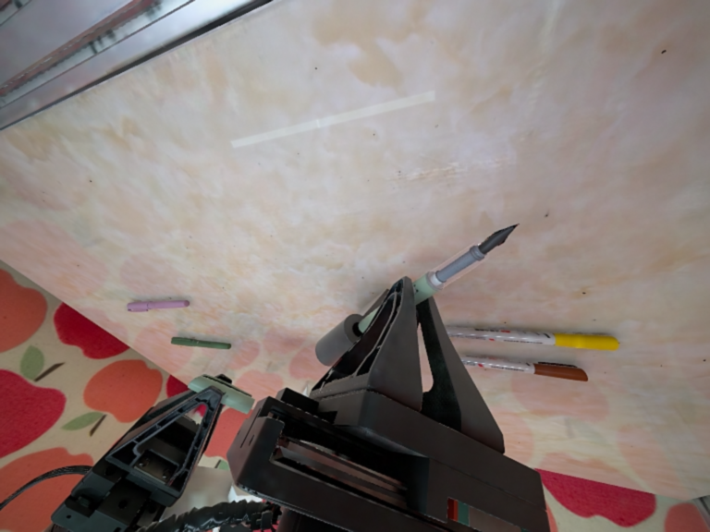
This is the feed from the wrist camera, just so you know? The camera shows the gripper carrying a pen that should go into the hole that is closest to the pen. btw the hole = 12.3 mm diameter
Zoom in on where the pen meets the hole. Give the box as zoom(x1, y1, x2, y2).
zoom(310, 270, 410, 370)
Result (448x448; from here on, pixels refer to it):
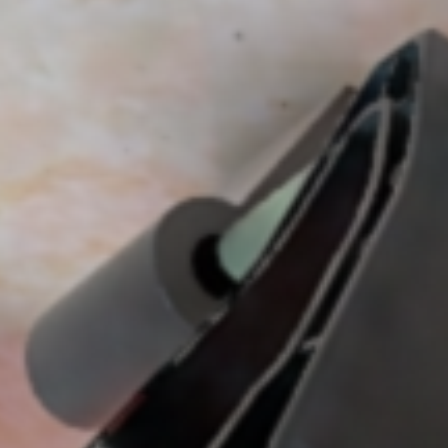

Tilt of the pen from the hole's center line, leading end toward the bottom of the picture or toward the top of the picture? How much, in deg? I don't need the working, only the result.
1° up

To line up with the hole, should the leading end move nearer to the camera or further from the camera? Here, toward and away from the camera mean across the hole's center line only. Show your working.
Leading end at (240, 256), hole at (222, 267)
Gap along the axis ≈ 1.7 mm
Pushed straight in, it lands at (234, 260)
Its miss has a component of 15.1 px further from the camera
Scale that way ≈ 4.44 px/mm
Offset = 15.1 / 4.44 = 3.4 mm
Answer: nearer

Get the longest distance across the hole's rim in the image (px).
73

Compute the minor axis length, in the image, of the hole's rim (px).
55

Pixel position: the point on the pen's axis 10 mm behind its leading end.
(268, 238)

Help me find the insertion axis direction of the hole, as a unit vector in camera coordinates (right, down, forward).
[-0.51, 0.55, 0.66]

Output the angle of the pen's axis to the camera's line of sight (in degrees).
34

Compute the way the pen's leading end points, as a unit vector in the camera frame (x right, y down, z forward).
[-0.44, 0.50, 0.74]
